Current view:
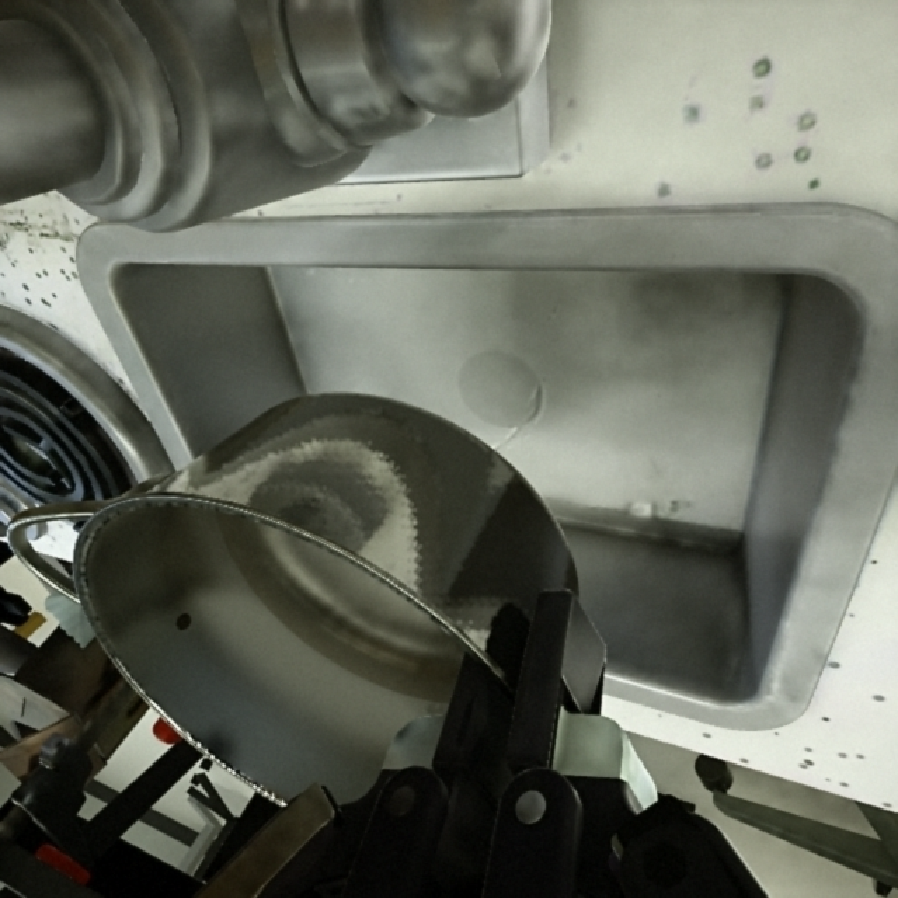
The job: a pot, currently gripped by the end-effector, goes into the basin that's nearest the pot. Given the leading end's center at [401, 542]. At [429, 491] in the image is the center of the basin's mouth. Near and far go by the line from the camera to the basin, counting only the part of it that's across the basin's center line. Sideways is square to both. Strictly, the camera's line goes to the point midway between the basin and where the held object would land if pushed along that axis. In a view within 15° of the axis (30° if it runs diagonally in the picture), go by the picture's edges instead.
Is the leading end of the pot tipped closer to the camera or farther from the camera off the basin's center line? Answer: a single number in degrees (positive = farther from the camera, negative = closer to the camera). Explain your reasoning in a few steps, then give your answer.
If it were straight, the pot would be seen about 55° from end-on
It's seen about 51° from end-on
Its rear end leans 55 - 51 = 4° closer to the camera, so its leading end points farther from the camera
So: +4
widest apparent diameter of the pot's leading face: 327 px
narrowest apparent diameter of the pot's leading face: 214 px
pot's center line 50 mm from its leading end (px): [318, 671]
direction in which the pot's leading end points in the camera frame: [0.37, -0.55, 0.75]
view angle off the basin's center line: 49°
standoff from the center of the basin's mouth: 24.0 mm
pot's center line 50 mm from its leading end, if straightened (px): [315, 676]
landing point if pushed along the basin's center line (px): [432, 493]
